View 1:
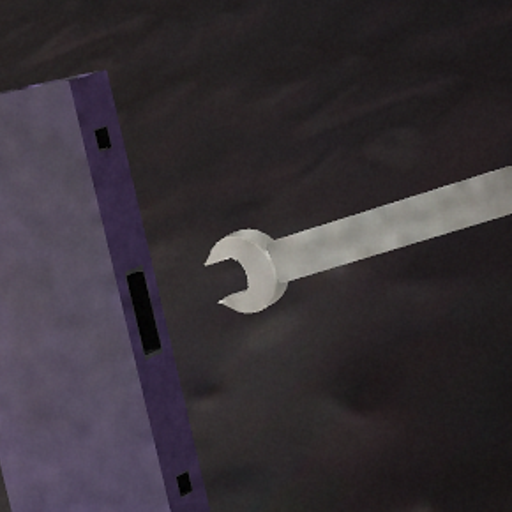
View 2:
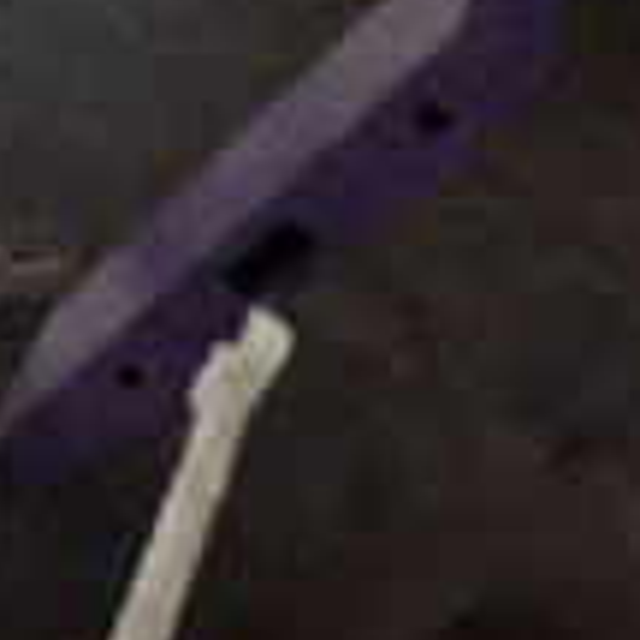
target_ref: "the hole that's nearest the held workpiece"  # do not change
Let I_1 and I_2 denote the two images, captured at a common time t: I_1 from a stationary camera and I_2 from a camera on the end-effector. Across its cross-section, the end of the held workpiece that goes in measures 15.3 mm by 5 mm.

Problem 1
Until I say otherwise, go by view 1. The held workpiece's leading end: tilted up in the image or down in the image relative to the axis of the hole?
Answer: down

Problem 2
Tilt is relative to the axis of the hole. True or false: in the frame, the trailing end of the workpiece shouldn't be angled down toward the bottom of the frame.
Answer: False

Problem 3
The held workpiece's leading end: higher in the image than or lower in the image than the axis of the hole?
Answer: higher

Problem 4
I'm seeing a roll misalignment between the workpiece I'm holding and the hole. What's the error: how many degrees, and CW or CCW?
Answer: 3.8° CCW

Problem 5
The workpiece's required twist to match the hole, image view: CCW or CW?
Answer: CW

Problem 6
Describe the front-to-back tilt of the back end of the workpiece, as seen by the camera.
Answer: Leaning toward the camera
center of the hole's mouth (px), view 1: (143, 312)
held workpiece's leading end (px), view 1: (216, 280)
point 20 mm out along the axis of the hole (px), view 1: (227, 300)
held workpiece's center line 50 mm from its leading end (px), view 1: (432, 214)
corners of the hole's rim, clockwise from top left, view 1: (126, 276), (142, 269), (161, 348), (144, 355)
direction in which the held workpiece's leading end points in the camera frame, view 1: [-0.73, 0.25, 0.64]
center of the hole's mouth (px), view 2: (268, 260)
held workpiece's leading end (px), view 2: (252, 334)
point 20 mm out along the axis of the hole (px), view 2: (228, 355)
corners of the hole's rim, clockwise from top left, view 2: (219, 276), (288, 217), (320, 243), (250, 301)
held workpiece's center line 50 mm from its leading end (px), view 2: (156, 595)
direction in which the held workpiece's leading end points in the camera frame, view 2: [0.25, -0.38, 0.89]
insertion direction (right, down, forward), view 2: [0.31, -0.47, 0.83]
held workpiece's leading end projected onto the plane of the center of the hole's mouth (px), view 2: (289, 247)
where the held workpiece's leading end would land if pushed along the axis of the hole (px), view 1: (140, 292)
